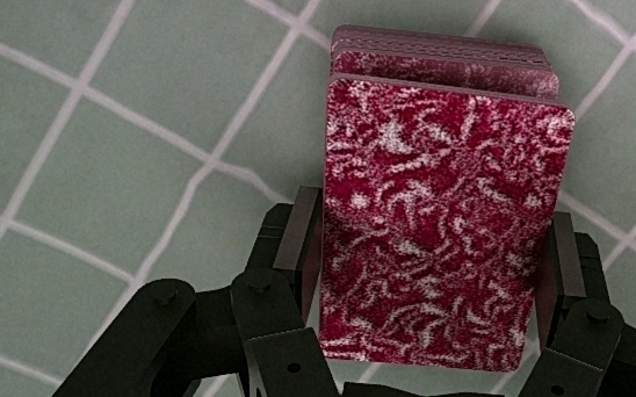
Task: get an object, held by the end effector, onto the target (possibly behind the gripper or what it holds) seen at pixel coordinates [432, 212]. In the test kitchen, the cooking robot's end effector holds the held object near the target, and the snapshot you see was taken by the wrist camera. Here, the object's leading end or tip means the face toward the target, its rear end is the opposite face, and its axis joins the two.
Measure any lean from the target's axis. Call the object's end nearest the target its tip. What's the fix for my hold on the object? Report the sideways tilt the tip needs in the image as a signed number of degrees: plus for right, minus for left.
-5°

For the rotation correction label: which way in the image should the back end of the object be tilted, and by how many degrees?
Right, 5°

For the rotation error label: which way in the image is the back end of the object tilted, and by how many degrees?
Left, 5°

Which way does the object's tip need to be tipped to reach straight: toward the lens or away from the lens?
Away from the lens, by 7°.
